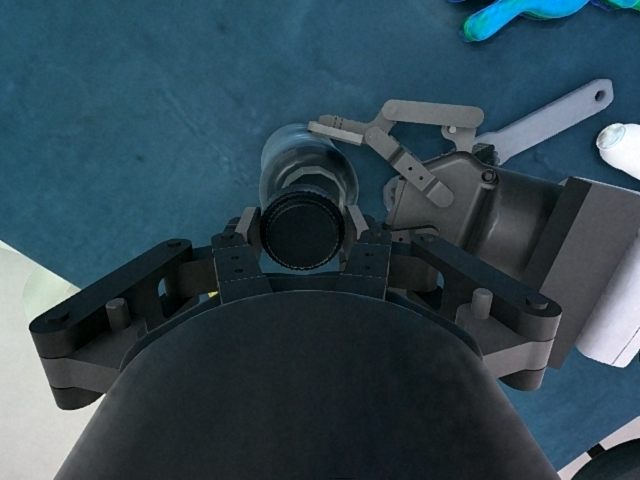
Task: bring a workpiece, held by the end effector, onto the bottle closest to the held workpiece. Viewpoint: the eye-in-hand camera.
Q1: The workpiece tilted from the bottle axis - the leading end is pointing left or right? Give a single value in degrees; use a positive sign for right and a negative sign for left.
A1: 3.6
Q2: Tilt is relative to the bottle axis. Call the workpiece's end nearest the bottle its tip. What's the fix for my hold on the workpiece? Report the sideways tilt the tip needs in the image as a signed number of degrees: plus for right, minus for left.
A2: -3.6°
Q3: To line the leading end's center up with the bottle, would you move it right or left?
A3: Right
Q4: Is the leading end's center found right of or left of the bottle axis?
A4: Left
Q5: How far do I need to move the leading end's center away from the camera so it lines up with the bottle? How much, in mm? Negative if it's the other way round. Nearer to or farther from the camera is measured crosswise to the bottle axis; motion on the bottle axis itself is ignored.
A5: -5.5
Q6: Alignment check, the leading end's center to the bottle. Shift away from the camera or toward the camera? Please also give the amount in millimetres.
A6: Toward, 5.5 mm
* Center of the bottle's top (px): (313, 203)
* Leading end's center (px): (302, 222)
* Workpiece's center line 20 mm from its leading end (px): (302, 237)
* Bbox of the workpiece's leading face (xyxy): [261, 182, 342, 259]
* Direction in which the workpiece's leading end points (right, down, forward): [-0.04, -0.38, 0.92]
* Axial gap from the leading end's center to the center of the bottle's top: 9.7 mm
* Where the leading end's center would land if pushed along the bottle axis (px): (301, 216)
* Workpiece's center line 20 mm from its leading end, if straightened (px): (304, 237)
